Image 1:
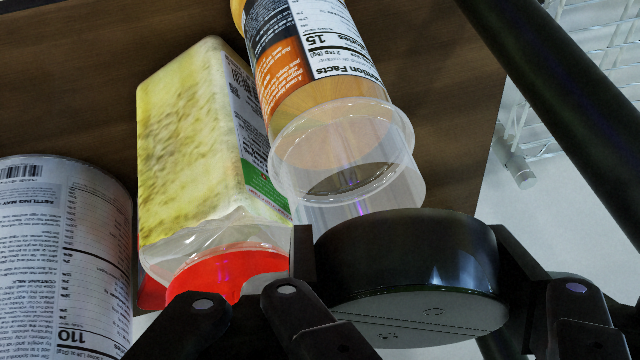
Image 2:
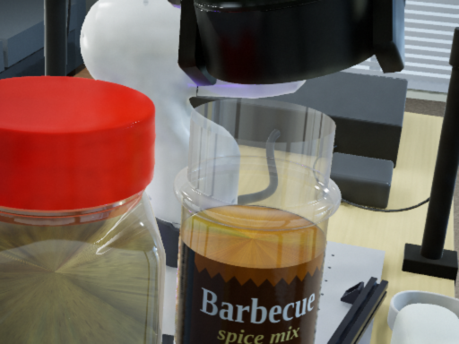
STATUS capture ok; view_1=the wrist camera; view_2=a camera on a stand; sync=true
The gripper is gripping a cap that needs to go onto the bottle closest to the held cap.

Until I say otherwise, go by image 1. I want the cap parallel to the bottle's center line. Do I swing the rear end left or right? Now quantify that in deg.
right, 14°
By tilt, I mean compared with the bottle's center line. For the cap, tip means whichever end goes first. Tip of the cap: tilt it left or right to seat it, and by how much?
Left by 14°
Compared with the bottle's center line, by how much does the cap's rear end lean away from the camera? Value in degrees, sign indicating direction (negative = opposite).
4
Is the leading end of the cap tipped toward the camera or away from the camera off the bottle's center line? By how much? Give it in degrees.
toward, 4°
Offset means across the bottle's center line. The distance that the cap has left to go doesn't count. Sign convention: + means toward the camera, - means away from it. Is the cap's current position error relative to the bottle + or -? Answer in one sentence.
The error is +.
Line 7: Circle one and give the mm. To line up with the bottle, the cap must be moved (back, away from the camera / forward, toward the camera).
Back, away from the camera, 2.2 mm
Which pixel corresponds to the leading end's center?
[402, 250]
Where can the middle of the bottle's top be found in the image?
[344, 163]
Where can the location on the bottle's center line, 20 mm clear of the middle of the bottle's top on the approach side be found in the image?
[360, 206]
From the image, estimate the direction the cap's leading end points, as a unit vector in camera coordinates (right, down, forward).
[-0.01, -0.85, 0.53]
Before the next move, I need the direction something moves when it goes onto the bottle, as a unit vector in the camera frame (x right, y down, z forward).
[-0.23, -0.75, 0.62]
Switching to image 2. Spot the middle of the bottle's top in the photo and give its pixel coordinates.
[258, 180]
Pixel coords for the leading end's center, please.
[293, 52]
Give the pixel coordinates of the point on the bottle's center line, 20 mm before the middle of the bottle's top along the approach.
[263, 121]
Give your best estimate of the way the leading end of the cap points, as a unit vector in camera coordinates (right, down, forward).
[0.18, 0.89, 0.41]
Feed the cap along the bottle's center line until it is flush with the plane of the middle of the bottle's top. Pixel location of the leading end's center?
[281, 179]
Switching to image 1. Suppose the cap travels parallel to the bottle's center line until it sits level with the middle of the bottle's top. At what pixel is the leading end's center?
[363, 152]
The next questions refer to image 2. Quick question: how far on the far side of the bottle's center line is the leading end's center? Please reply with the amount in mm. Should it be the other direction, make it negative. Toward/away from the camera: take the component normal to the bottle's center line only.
2.8
